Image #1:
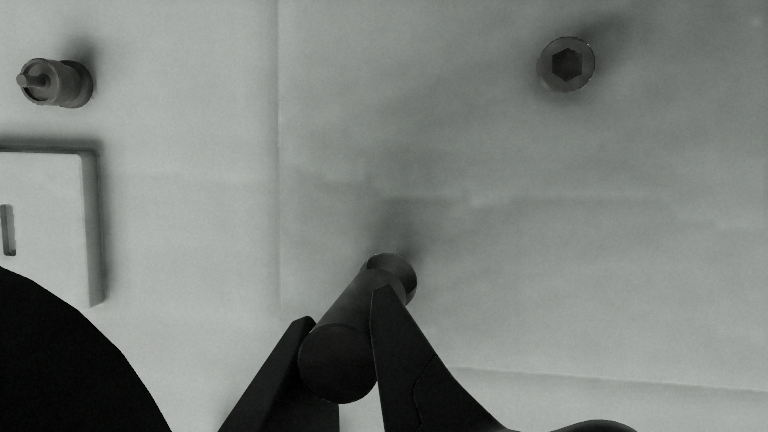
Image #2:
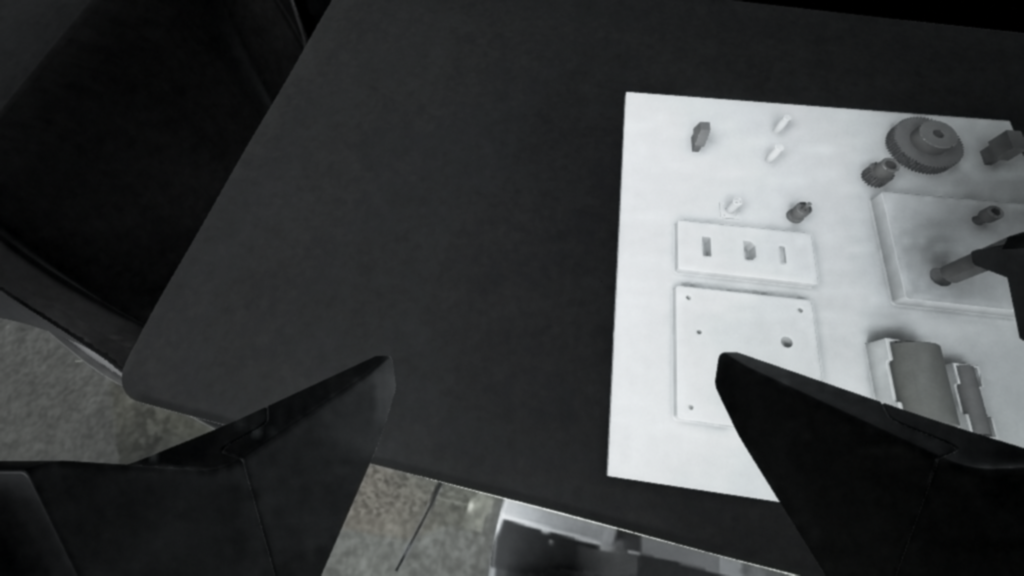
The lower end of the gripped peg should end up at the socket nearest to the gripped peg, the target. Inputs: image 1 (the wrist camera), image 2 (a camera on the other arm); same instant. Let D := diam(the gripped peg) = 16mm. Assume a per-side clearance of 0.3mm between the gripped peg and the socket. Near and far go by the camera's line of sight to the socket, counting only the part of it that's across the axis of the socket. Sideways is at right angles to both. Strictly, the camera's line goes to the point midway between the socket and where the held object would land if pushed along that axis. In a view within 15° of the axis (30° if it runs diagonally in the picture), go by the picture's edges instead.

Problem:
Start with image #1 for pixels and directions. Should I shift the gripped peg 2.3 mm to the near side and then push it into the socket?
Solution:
Yes. It's already straight, so go ahead.
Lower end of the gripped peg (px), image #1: (376, 297)
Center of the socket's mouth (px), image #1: (387, 282)
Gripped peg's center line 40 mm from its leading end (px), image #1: (347, 348)
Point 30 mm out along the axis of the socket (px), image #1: (368, 315)
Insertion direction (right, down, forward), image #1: [0.15, -0.15, 0.98]
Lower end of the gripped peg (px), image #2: (950, 274)
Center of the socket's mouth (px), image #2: (940, 276)
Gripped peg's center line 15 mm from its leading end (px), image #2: (969, 266)
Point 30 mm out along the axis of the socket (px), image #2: (978, 261)
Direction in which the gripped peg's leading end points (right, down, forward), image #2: [0.02, 0.39, 0.92]
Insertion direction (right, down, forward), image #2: [0.03, 0.36, 0.93]
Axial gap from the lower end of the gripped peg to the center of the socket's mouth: 9.2 mm
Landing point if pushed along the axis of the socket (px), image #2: (939, 278)
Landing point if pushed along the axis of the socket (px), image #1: (382, 288)
